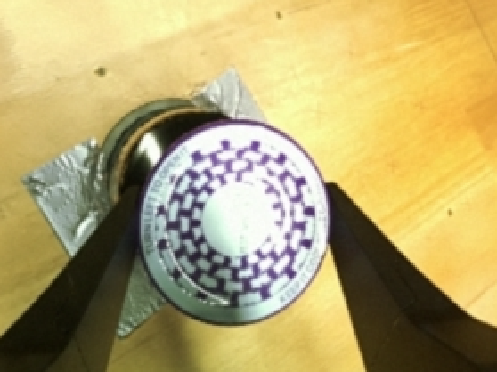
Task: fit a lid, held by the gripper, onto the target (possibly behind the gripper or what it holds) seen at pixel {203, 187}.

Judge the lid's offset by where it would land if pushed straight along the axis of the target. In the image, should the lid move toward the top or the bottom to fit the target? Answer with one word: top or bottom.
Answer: top
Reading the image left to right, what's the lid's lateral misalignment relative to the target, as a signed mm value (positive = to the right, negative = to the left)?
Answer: +9.1 mm
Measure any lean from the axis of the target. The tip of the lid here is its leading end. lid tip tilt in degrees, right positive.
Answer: 11.0
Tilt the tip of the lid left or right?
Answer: Left
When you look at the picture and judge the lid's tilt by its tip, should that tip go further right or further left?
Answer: The tip should go further left.
